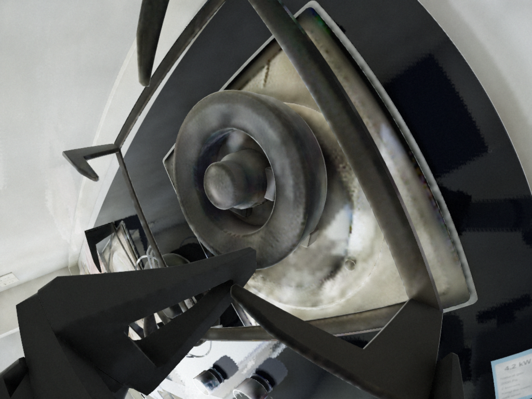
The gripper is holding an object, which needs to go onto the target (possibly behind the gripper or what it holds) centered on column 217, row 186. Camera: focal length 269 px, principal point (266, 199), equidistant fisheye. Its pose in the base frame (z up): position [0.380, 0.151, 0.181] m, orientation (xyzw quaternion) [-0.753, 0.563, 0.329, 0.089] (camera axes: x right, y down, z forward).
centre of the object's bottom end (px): (207, 197)
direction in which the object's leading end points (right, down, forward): [0.58, -0.23, 0.78]
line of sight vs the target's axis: 49°
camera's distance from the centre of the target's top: 17.8 cm
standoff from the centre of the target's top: 3.7 mm
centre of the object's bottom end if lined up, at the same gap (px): (213, 187)
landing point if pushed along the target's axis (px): (211, 195)
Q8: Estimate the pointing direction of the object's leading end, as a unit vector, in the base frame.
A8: [-0.02, 0.01, -1.00]
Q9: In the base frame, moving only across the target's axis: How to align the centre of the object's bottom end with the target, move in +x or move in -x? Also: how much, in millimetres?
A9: +x, 8.4 mm
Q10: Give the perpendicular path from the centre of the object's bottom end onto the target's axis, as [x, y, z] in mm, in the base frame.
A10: [8.4, -4.8, 0.0]
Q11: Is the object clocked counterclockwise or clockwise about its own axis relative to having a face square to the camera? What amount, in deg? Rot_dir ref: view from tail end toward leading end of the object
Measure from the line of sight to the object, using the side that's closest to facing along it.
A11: counterclockwise, 13°
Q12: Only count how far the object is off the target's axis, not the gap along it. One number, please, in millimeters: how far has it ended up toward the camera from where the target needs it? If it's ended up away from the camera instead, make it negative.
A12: -8.4 mm
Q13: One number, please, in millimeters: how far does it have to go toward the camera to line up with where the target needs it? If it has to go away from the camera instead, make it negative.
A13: +8.4 mm
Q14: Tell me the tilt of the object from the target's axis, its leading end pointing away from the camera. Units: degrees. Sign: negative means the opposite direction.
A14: 1
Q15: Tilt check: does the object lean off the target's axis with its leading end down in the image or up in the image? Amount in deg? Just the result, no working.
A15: 0°
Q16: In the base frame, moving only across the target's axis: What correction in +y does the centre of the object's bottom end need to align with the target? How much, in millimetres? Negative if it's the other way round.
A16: -4.8
